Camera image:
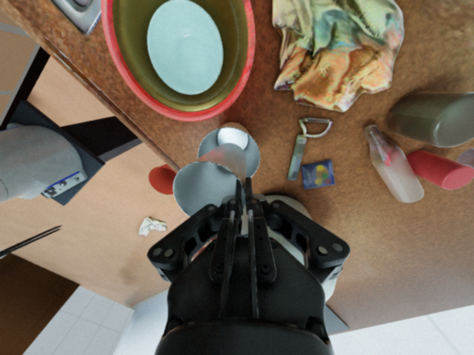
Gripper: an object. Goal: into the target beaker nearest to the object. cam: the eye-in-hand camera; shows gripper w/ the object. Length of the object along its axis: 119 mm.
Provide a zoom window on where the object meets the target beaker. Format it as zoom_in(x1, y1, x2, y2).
zoom_in(160, 120, 290, 250)
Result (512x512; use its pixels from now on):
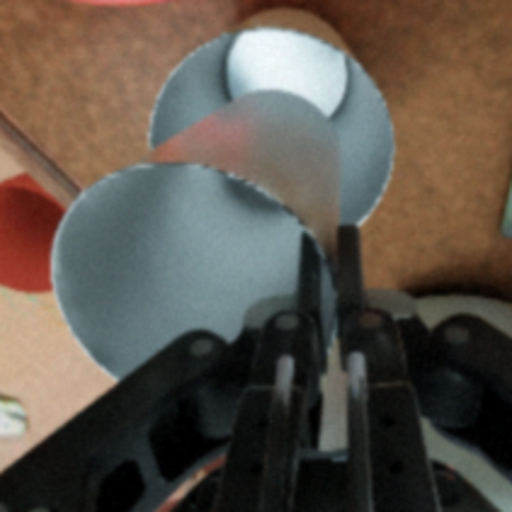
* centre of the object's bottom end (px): [276, 152]
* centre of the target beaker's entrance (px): [271, 153]
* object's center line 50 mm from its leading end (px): [249, 198]
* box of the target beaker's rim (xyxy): [151, 30, 391, 255]
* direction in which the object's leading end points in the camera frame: [0.15, -0.44, 0.89]
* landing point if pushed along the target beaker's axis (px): [277, 144]

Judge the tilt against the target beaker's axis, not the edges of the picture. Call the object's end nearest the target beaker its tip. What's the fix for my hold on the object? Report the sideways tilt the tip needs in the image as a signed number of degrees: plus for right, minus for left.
-8°

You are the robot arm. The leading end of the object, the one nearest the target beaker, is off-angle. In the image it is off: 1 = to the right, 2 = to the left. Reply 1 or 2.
1

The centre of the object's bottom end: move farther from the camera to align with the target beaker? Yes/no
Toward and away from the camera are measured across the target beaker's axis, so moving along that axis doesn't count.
yes
